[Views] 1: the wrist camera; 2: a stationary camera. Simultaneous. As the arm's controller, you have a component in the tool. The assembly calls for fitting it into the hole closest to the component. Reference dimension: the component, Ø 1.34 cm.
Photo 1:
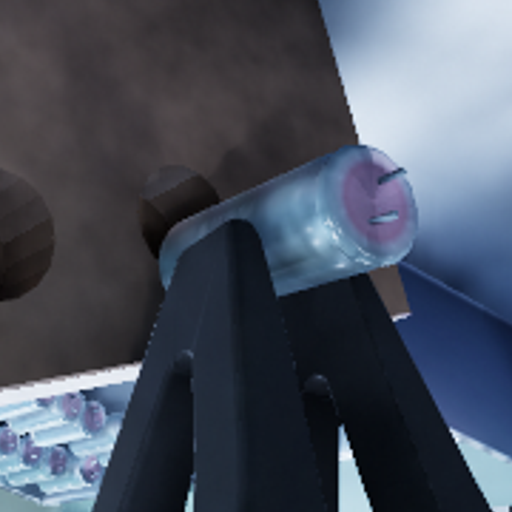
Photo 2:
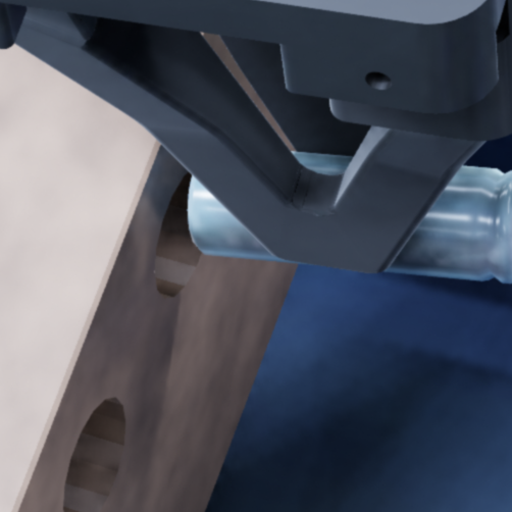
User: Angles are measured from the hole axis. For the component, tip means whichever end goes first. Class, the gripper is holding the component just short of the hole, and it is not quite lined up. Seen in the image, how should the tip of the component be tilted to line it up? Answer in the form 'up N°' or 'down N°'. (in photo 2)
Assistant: up 10°
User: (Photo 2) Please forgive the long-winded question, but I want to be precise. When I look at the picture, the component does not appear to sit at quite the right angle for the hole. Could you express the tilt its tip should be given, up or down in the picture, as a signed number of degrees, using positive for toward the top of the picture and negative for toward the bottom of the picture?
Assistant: +10°
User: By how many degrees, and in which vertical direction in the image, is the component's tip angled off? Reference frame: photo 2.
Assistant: 10° down
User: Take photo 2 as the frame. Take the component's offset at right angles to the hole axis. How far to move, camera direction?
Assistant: 6.7 mm away from the camera.
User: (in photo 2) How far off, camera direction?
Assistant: 6.7 mm too close to the camera.
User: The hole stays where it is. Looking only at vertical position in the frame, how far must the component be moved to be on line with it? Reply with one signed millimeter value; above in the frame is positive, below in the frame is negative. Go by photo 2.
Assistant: -4.6 mm
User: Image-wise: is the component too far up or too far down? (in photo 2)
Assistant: Too far up
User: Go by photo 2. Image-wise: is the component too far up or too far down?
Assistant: Too far up
